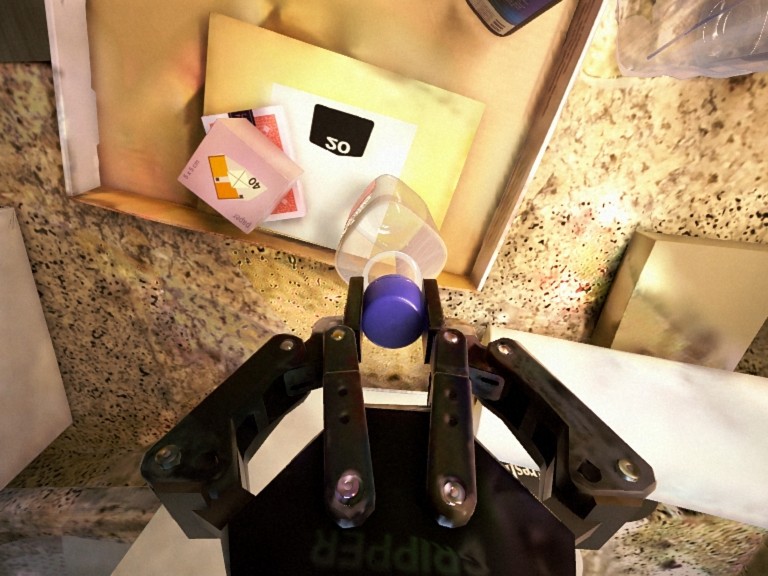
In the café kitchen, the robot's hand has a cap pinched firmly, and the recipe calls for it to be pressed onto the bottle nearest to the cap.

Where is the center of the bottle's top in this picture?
(391, 293)
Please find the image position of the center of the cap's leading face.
(392, 299)
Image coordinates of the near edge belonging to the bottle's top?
(391, 272)
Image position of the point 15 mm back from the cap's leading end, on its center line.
(393, 316)
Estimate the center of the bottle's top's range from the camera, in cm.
18.2 cm
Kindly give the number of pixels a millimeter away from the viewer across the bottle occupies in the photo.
1.7
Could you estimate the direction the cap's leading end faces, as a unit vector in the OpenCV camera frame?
[0.01, -0.49, 0.87]
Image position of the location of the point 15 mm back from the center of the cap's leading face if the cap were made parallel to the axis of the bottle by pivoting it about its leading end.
(393, 314)
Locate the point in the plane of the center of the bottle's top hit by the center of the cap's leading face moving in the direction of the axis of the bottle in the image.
(392, 292)
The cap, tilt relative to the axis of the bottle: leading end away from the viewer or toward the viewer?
Toward
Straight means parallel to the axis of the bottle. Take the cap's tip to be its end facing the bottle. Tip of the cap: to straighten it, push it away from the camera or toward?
Away
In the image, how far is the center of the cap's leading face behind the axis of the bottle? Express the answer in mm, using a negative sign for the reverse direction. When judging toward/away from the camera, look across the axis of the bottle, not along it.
-0.8
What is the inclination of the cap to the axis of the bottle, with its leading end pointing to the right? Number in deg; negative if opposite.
+1
